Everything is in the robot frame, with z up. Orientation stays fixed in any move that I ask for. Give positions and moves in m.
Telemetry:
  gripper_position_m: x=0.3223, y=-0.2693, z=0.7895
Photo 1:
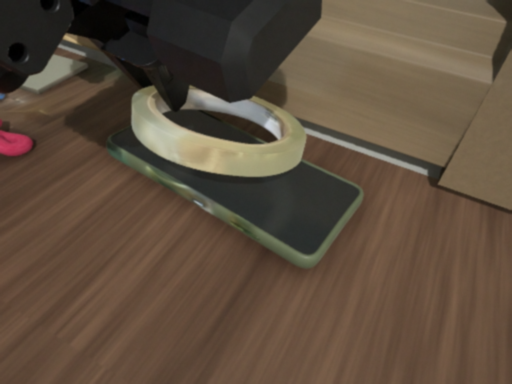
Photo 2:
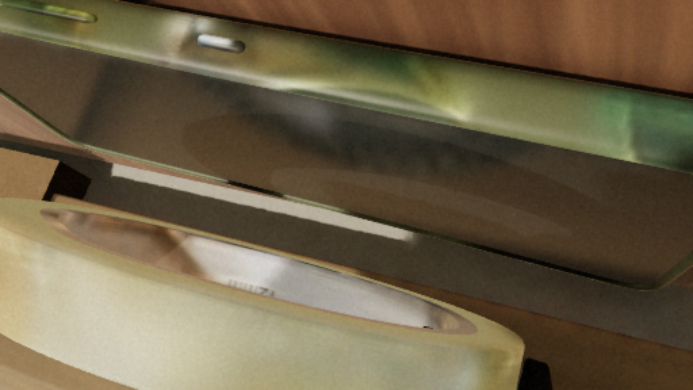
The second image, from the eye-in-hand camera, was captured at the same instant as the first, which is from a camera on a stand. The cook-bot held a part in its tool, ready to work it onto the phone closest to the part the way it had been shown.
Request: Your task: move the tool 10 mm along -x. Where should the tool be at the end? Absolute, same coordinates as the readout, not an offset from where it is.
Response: x=0.3123, y=-0.2693, z=0.7895
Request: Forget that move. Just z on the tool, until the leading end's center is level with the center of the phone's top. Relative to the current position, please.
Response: x=0.0000, y=0.0000, z=-0.0236
